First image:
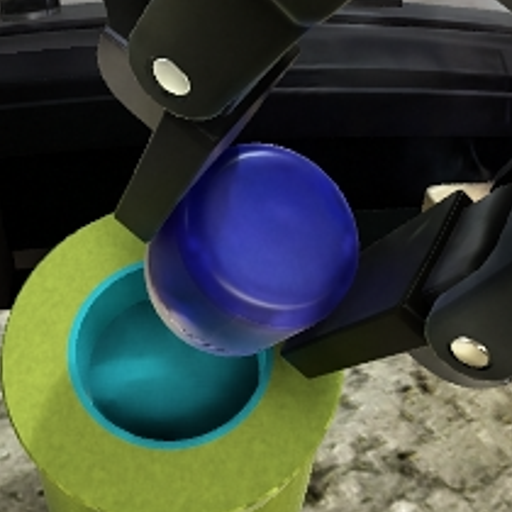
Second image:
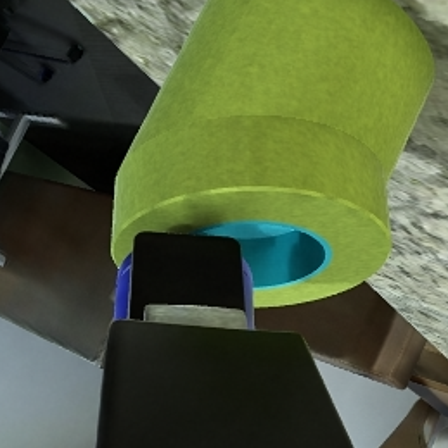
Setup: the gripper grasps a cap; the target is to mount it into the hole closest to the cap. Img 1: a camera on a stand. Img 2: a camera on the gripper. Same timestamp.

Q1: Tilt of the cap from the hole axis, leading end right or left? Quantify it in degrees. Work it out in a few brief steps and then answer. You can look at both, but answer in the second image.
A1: Leading end at [184, 282]
10 mm back along its center line: [184, 316]
If it were straight, that would be at [183, 324]
The difference has a component of 0.7 px right
At about 4.54 px/mm, that's 0.7 / 4.54 = 0.2 mm
Its tail end leans asin(0.2 / 10) = 1° that way, so its leading end points left
Answer: left, 1°
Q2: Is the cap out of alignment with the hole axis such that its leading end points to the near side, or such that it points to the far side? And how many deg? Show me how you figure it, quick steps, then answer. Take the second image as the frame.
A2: If it were straight, the cap would be seen about 67° from end-on
It's seen about 47° from end-on
Its tail end leans 67 - 47 = 20° to the near side, so its leading end points to the far side
Answer: far side, 20°
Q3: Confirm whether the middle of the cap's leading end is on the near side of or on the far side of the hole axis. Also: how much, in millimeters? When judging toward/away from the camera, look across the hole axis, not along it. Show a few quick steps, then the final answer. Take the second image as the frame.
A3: The second image: leading end at [184, 282], hole at [249, 258]
The first image: leading end at [227, 272], hole at [169, 347]
Let g be the gap along the axis, d the offset away from the second image's camera, and s the offset to the right in the second image
s ≈ -14.9 mm
In the second image it looks 5.3 mm out along the axis: 0.91 g + 0.42 d + 0.02 s = 5.3
In the first image it looks 12.0 mm across the axis (right is positive): -0.81 d - 0.59 s = 12.0
Solving: g = 8.0 mm, d = -4.0 mm
Answer: near side, 4.0 mm
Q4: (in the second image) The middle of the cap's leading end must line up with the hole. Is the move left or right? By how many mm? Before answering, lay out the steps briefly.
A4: Leading end at [184, 282], hole at [249, 258]
Gap along the axis ≈ 8.0 mm
Pushed straight in, it lands at [185, 251]
Its miss has a component of 63.8 px left
Scale that way ≈ 4.29 px/mm
Offset = 63.8 / 4.29 = 14.9 mm
Answer: right, 14.9 mm
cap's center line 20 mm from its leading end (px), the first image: [270, 234]
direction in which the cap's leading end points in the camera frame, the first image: [-0.20, 0.29, 0.94]
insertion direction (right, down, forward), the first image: [0.10, 0.47, 0.88]
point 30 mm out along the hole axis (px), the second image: [251, 382]
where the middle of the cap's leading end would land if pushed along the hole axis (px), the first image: [226, 292]
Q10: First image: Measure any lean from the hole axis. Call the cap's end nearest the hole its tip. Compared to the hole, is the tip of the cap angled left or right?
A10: Left.
